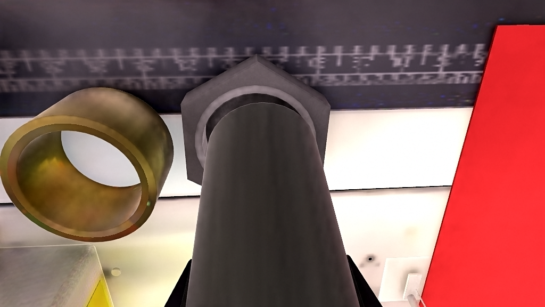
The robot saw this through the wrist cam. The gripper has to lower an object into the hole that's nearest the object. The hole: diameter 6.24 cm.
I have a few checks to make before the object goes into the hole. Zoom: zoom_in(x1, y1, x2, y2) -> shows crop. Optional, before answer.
zoom_in(90, 7, 390, 307)
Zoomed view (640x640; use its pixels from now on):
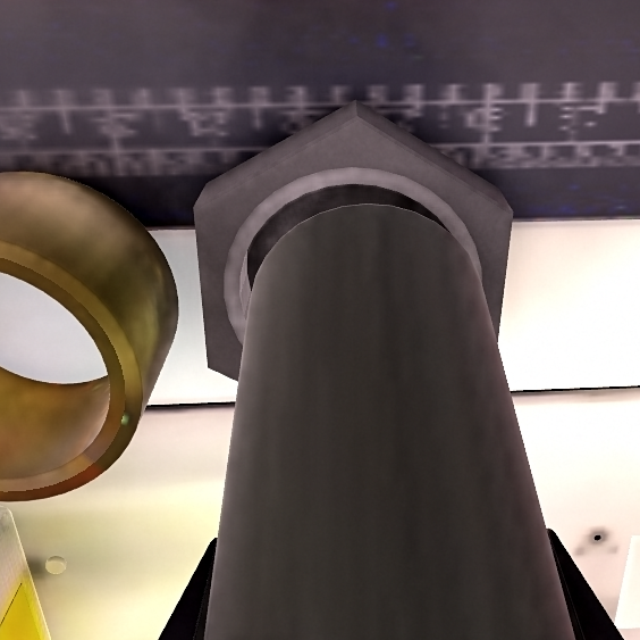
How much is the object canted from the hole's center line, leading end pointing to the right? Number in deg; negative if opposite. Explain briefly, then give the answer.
Leading end at (367, 307)
50 mm back along its center line: (375, 432)
If it were straight, that would be at (374, 416)
The difference has a component of 0.2 px to the right
At about 4.79 px/mm, that's 0.2 / 4.79 = 0.0 mm
Its tail end leans asin(0.0 / 50) = 0° that way
So: 0
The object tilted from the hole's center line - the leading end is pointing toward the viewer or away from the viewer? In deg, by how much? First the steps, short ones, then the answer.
If it were straight, the object would be seen about 27° from end-on
It's seen about 32° from end-on
Its tail end leans 32 - 27 = 5° away from the viewer, so its leading end points toward the viewer
So: 5° toward
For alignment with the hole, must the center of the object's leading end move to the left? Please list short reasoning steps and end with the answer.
Leading end at (367, 307), hole at (354, 293)
Gap along the axis ≈ 7.2 mm
Pushed straight in, it lands at (366, 295)
Its miss has a component of 12.2 px to the right
Scale that way ≈ 3.62 px/mm
Offset = 12.2 / 3.62 = 3.4 mm
So: Yes
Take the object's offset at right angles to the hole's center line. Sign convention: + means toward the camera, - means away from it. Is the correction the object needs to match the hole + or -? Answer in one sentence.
The correction is +.
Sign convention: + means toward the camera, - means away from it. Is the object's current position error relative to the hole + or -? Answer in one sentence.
The error is -.
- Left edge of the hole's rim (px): (240, 299)
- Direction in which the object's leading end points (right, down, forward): [-0.06, -0.53, 0.85]
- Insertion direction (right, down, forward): [-0.06, -0.46, 0.89]
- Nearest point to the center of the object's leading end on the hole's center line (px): (354, 305)
